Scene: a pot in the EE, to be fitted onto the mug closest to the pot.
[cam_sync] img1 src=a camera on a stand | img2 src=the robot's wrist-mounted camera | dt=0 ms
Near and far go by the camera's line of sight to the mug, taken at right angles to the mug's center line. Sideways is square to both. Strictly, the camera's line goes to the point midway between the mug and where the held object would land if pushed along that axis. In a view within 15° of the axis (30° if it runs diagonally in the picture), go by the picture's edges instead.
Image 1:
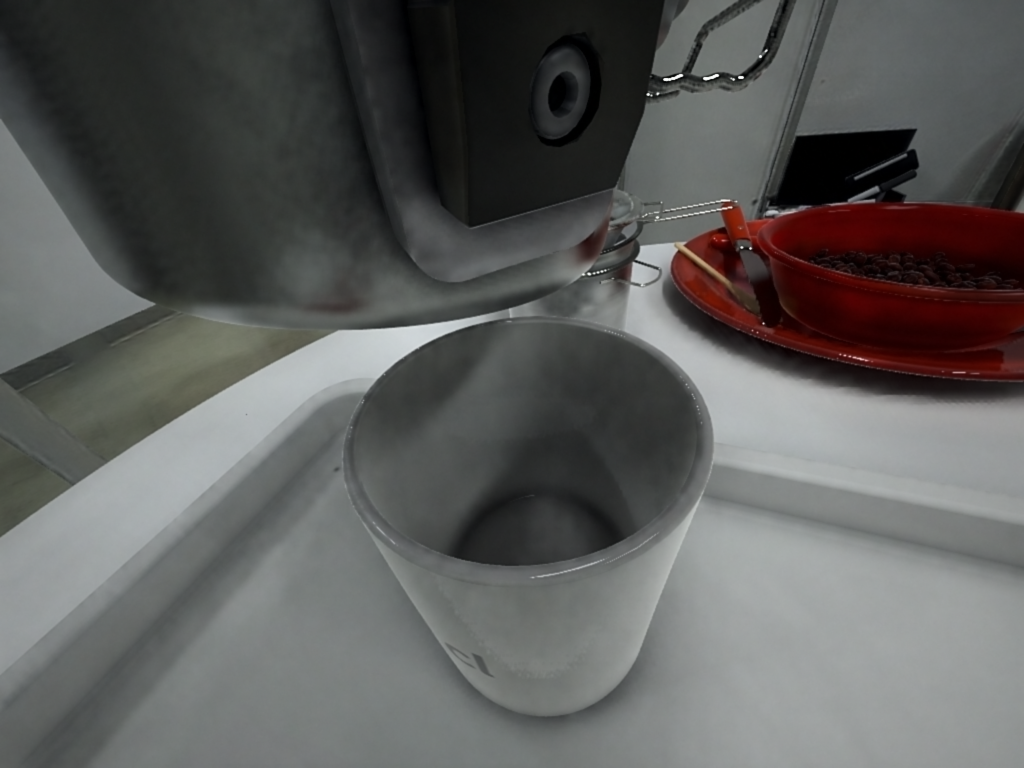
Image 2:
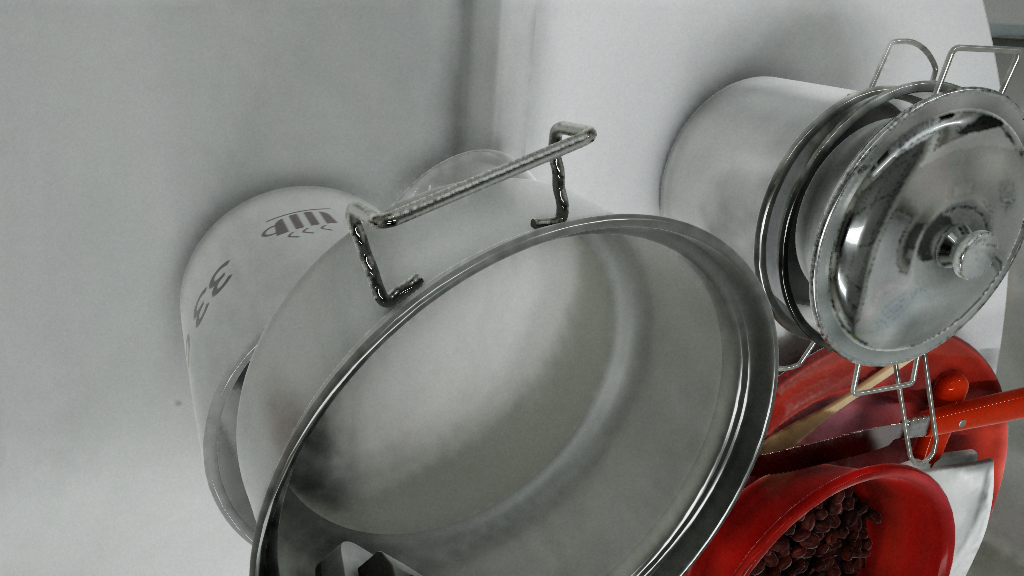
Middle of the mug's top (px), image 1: (519, 399)
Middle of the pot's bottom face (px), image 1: (394, 246)
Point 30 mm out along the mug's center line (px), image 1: (504, 274)
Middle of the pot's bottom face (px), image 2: (457, 379)
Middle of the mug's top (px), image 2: (377, 435)
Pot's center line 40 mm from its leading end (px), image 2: (564, 504)
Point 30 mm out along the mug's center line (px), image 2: (412, 505)
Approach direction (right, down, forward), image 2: [-0.40, -0.34, 0.85]
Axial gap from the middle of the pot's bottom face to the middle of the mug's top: 31.3 mm
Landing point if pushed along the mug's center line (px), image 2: (413, 322)
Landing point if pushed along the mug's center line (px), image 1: (429, 361)

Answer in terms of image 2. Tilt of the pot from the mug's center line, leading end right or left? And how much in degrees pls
Left, 3 degrees

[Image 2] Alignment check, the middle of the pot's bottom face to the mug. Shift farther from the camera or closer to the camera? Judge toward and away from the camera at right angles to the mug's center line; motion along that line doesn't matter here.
Farther

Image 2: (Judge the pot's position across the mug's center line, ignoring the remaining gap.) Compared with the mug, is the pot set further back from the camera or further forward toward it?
Further forward

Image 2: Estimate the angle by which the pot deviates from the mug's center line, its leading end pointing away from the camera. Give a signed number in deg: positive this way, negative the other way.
-9
